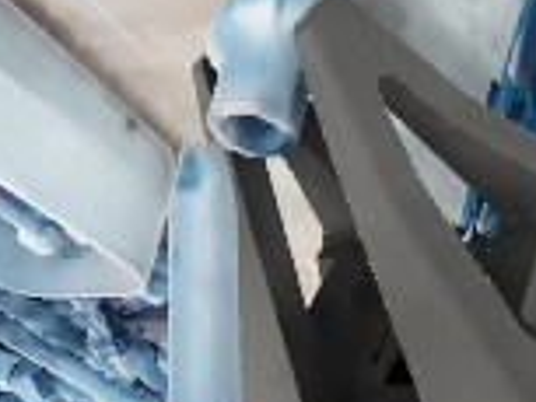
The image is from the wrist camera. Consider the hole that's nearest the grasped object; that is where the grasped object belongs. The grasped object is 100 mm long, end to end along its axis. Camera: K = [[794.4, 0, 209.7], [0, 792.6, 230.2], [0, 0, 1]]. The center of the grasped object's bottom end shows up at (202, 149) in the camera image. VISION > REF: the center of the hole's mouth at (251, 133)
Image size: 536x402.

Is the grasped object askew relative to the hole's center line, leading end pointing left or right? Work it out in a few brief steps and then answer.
Leading end at (202, 149)
30 mm back along its center line: (203, 336)
If it were straight, that would be at (153, 322)
The difference has a component of 52.4 px right
At about 6.82 px/mm, that's 52.4 / 6.82 = 7.7 mm
Its tail end leans asin(7.7 / 30) = 15° that way, so its leading end points left
Answer: Left

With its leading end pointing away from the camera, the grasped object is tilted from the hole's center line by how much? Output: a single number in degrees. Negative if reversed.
-9
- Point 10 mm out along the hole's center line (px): (238, 185)
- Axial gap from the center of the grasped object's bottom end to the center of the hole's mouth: 5.0 mm
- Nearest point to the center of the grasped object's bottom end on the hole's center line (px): (245, 158)
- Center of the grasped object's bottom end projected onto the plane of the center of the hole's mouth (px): (209, 124)
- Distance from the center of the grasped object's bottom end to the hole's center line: 7.0 mm
